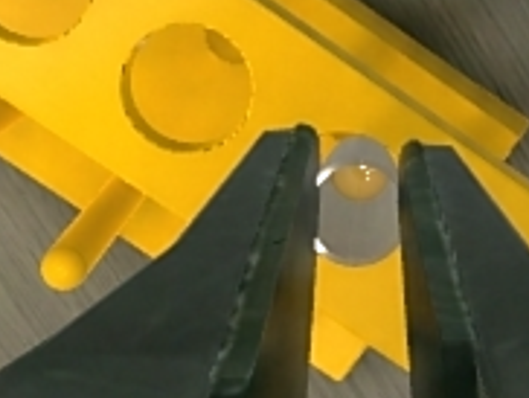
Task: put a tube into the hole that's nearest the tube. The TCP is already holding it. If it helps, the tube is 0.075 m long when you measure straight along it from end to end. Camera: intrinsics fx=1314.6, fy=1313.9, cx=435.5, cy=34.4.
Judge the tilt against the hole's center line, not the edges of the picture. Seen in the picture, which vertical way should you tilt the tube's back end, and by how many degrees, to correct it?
Down, 10°
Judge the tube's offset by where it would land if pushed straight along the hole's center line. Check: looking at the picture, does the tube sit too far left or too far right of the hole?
Too far right
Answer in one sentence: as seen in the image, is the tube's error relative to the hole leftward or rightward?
Its error is rightward.
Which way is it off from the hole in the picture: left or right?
Right
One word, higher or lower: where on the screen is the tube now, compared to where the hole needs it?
higher
